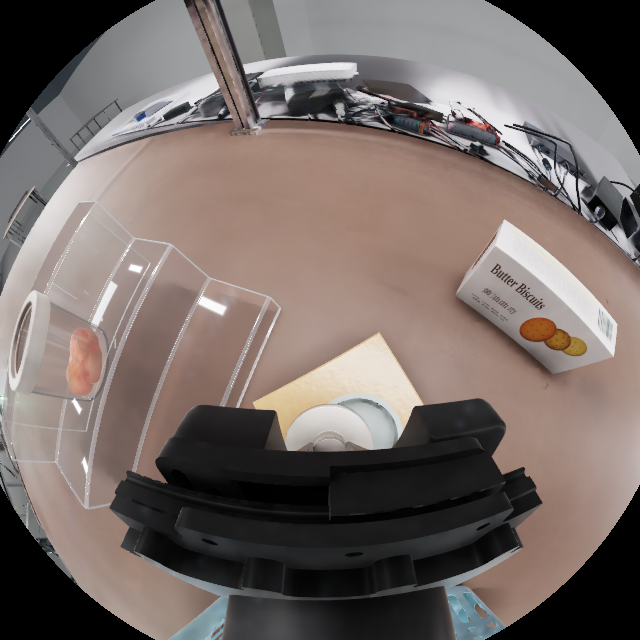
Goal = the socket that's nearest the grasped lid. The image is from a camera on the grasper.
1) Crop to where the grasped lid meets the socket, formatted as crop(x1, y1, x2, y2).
crop(210, 320, 430, 540)
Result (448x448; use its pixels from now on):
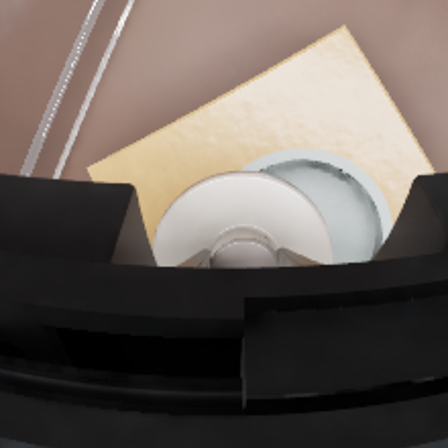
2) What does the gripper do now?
Tilt the grasped lid's tail end 6.9° left, pivoting on its leading end. Shift the grasped lid 20 mm right and 2 mm toward the top of the picture. Then push it straight in.
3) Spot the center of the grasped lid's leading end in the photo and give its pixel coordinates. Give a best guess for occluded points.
[242, 258]
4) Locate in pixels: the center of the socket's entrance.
[299, 240]
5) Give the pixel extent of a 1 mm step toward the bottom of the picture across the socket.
2.5
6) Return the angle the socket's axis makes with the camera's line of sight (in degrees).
8.4°
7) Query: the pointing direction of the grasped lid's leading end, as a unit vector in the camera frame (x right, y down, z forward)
[0.01, 0.34, 0.94]
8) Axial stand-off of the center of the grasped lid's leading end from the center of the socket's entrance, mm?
Can't tell exactly from nearly end-on: probably 11 to 33 mm. A side view would help.
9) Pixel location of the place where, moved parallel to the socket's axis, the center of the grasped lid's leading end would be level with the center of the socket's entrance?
[248, 246]
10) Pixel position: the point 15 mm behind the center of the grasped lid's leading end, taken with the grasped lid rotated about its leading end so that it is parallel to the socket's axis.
[237, 266]
